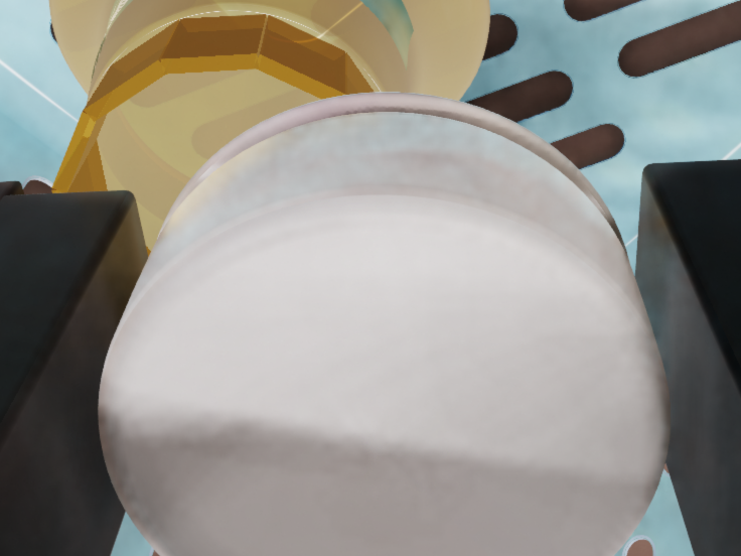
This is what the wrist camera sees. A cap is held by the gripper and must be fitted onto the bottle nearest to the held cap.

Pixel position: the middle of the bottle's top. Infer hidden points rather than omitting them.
(231, 218)
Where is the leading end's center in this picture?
(391, 317)
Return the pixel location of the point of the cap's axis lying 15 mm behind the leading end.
(385, 438)
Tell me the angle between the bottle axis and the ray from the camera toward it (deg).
28°
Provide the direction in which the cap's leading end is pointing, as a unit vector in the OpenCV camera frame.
[0.00, -0.46, 0.89]
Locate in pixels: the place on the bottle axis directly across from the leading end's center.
(211, 317)
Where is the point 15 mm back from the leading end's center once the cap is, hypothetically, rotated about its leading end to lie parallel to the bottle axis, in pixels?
(402, 438)
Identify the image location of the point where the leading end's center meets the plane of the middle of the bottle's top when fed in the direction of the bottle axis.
(383, 219)
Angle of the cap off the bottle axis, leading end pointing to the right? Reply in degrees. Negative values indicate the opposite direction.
+4
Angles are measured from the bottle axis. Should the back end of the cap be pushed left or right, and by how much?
Right, 4°
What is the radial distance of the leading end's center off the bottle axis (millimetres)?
14 mm
